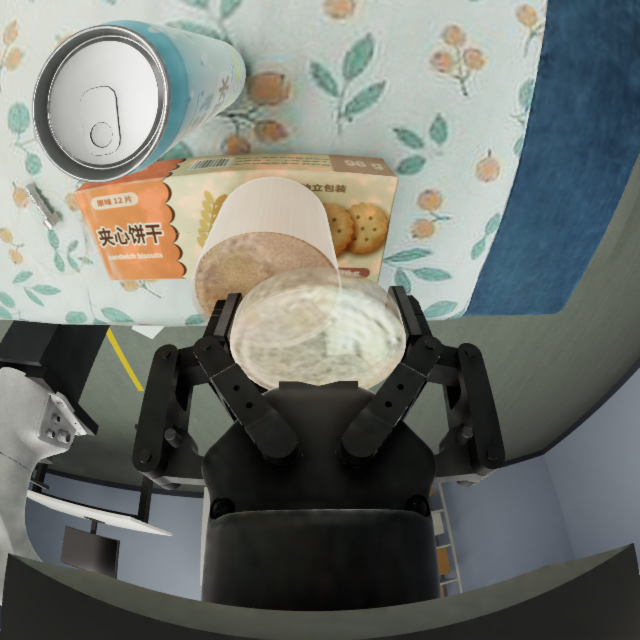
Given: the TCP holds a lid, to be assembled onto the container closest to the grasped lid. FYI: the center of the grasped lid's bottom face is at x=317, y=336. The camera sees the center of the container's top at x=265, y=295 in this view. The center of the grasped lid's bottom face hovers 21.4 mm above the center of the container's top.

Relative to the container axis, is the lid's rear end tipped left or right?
left
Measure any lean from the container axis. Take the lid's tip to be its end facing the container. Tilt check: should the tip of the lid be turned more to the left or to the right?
left
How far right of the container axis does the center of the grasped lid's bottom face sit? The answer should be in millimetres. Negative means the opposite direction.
26
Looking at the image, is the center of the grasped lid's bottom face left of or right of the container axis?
right
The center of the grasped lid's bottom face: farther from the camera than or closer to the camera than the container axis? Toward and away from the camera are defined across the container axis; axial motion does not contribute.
farther
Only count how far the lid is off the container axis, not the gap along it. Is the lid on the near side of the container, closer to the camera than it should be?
No
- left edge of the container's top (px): x=195, y=297
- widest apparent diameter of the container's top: 144 px
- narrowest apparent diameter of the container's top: 110 px
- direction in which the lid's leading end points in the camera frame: [-0.01, -0.71, 0.70]
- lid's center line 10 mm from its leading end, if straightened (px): x=319, y=352
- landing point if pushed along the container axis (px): x=315, y=305
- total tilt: 3.4 deg
